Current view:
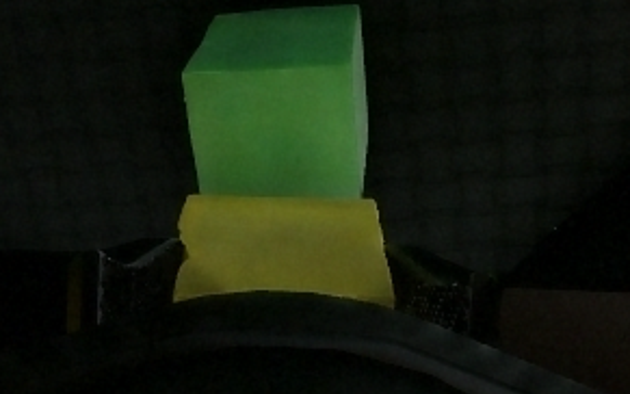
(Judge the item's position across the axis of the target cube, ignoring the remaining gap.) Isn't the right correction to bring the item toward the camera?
Yes
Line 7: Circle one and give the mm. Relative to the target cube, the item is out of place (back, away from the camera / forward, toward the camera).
Back, away from the camera, 15 mm
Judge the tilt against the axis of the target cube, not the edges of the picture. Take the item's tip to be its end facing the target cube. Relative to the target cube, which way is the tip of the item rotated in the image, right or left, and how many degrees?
Left, 4 degrees
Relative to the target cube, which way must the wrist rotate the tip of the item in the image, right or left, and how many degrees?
Right, 4 degrees
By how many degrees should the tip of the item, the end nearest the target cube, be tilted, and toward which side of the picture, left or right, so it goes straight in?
4° to the right
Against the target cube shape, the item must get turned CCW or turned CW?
CCW
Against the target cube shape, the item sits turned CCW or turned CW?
CW
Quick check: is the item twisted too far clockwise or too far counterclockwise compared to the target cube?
clockwise
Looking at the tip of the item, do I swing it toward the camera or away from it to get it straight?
Toward
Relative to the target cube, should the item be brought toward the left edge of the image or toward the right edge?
It should be brought toward the left edge.
